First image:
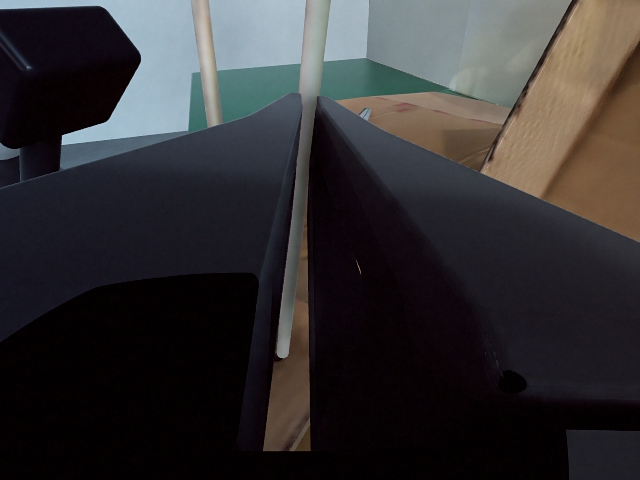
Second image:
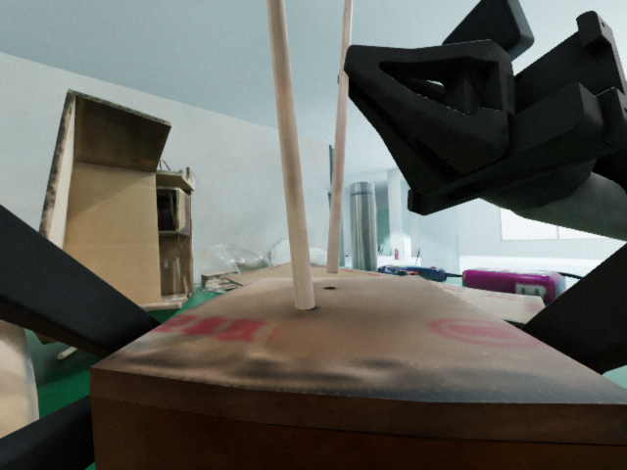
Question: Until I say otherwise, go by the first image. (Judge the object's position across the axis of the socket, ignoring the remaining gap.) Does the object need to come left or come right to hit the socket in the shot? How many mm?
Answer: Left, 2 mm
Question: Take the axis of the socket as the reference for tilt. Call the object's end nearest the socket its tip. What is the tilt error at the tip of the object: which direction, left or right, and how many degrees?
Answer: Left, 7.0°
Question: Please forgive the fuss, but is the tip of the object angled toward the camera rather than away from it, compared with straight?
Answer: No
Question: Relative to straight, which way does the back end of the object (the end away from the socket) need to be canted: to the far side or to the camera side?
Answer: Far side
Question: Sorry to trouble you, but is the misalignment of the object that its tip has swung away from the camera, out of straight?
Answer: Yes
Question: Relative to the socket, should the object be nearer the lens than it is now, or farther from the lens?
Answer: Farther
